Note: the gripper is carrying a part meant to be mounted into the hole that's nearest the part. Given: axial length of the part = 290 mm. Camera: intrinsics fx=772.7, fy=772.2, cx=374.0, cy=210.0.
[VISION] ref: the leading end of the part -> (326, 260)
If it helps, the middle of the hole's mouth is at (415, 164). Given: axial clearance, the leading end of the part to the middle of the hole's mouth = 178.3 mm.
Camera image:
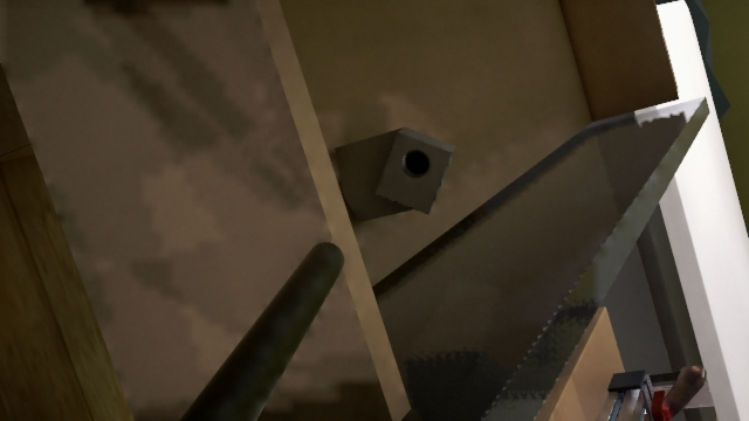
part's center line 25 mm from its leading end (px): (306, 289)
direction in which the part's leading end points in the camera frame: [0.12, -0.21, 0.97]
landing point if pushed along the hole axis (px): (411, 169)
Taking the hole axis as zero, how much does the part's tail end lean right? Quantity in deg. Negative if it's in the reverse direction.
3
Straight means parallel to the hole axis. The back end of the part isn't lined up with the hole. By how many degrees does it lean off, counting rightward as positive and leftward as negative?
+3°
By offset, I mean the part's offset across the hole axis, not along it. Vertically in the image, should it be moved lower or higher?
Higher
